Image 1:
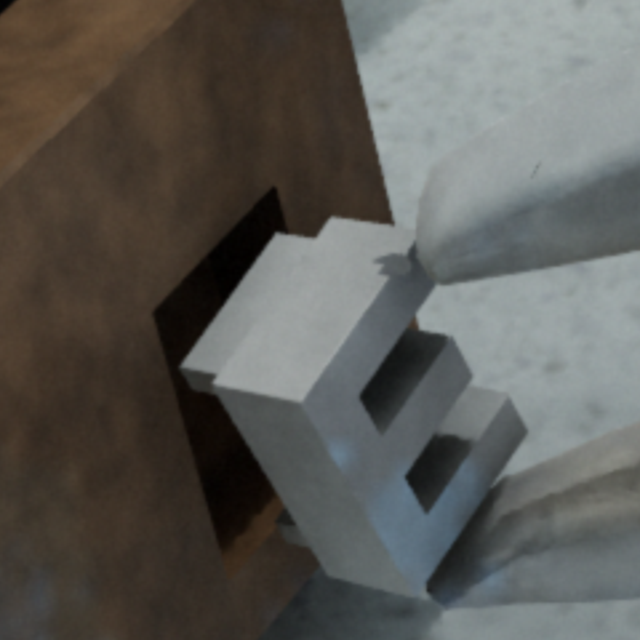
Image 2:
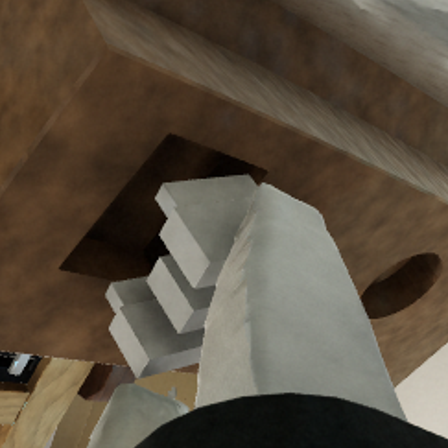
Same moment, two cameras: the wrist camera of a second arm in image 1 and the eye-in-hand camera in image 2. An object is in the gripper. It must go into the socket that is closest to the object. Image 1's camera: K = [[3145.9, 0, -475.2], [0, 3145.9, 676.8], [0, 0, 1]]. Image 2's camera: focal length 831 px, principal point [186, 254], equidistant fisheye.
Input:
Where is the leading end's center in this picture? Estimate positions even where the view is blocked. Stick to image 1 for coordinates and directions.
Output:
[280, 390]
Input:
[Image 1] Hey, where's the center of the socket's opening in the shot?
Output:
[252, 383]
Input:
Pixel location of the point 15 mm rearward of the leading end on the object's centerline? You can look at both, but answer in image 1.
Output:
[403, 414]
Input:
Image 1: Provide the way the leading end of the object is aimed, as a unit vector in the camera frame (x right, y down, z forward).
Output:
[-0.61, -0.23, 0.76]
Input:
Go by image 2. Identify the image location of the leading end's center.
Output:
[174, 235]
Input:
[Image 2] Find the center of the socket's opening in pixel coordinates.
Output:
[164, 219]
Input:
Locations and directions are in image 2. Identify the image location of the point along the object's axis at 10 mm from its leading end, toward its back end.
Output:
[203, 280]
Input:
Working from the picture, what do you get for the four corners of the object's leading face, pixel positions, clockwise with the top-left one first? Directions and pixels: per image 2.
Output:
[161, 181], [249, 173], [185, 279], [103, 295]
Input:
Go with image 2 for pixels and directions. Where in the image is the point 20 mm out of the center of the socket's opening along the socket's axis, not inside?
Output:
[209, 309]
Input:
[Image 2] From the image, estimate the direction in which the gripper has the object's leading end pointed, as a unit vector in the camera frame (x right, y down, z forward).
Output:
[-0.48, -0.74, 0.46]
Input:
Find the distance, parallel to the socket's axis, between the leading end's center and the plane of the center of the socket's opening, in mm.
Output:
4 mm
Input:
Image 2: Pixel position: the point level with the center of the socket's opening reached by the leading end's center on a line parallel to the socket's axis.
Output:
[167, 220]
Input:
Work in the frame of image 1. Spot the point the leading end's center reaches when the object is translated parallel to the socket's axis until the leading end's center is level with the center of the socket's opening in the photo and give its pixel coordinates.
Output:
[249, 387]
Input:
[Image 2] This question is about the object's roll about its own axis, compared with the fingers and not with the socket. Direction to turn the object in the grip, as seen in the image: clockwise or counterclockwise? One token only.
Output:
clockwise
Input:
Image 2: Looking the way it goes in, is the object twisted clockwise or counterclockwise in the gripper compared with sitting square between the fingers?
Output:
It's twisted counterclockwise in the gripper.
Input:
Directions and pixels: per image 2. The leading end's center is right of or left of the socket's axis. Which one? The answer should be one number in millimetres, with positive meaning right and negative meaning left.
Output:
0
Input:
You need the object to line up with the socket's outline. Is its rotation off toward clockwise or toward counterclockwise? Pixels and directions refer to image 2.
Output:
It's off toward counterclockwise.
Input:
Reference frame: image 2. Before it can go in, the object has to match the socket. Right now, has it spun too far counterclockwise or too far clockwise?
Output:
counterclockwise
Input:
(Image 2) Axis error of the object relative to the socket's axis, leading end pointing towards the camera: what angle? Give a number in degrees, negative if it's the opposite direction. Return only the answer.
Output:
7
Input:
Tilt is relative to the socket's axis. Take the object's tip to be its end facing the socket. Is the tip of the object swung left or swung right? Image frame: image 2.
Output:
It's swung left.
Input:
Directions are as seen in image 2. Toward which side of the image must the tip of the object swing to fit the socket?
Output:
Right
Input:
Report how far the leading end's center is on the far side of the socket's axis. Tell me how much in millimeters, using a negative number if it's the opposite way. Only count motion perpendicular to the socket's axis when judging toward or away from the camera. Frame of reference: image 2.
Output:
0
